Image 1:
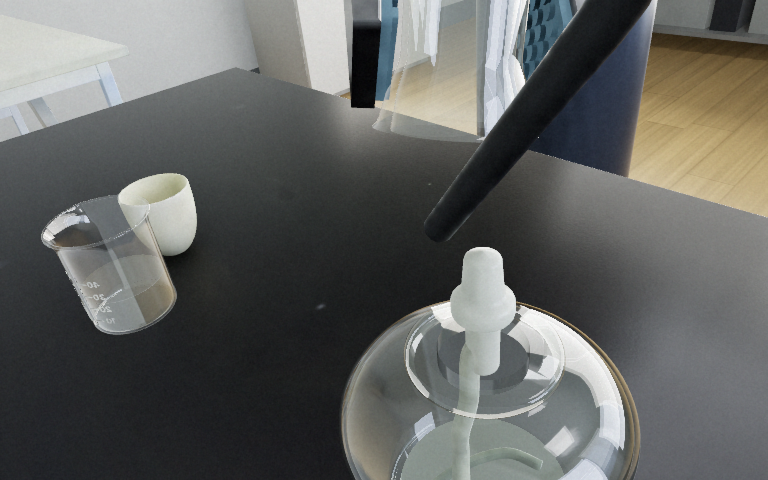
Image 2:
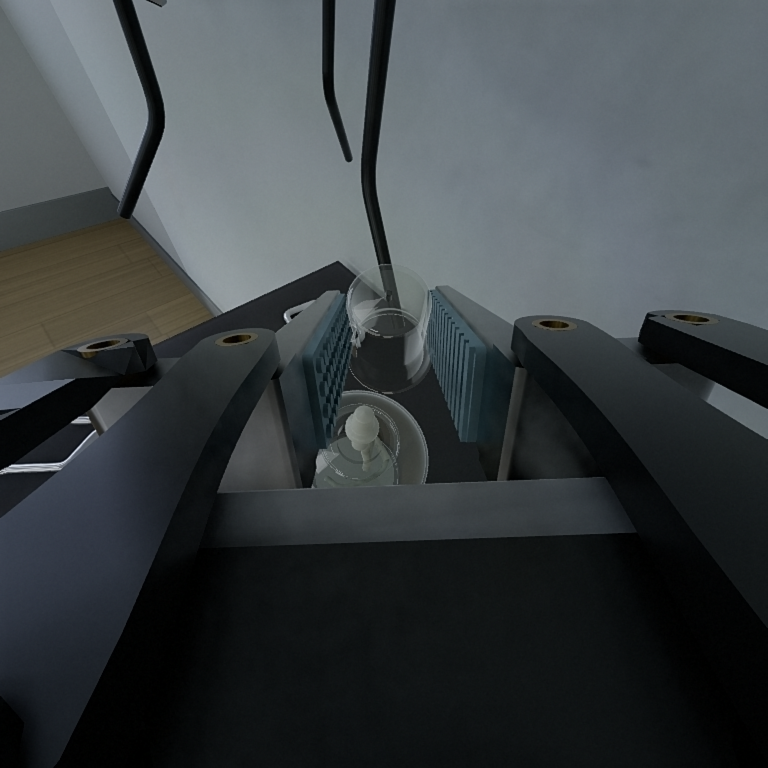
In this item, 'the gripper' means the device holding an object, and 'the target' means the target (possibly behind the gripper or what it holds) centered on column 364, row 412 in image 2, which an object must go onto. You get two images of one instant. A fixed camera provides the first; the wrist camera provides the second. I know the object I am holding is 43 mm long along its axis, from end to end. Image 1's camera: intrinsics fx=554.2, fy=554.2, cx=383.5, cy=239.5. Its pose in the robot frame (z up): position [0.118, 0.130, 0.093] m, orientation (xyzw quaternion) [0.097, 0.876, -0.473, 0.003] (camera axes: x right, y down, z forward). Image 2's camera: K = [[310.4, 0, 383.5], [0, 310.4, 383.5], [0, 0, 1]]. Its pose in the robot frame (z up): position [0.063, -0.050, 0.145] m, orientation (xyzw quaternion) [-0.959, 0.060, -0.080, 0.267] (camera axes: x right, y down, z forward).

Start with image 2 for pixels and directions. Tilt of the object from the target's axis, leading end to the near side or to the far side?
far side

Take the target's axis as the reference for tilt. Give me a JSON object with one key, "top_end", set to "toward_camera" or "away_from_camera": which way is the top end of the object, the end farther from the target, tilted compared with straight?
{"top_end": "toward_camera"}

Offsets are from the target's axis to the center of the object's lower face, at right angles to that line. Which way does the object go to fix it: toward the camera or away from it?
Toward the camera, 9.8 mm.

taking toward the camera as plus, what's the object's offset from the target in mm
-9.8 mm

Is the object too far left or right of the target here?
right

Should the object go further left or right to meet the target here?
left

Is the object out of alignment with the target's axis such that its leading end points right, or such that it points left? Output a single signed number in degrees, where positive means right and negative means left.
6

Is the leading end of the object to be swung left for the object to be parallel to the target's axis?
yes
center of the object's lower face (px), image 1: (454, 132)
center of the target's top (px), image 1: (482, 252)
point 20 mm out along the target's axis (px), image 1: (482, 185)
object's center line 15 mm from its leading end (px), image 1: (460, 57)
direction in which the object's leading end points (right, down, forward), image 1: [-0.05, 0.95, 0.31]
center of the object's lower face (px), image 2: (389, 352)
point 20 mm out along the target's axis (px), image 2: (367, 392)
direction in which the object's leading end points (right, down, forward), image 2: [0.03, 0.28, 0.96]
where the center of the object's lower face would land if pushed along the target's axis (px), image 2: (379, 398)
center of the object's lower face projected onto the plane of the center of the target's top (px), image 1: (458, 275)
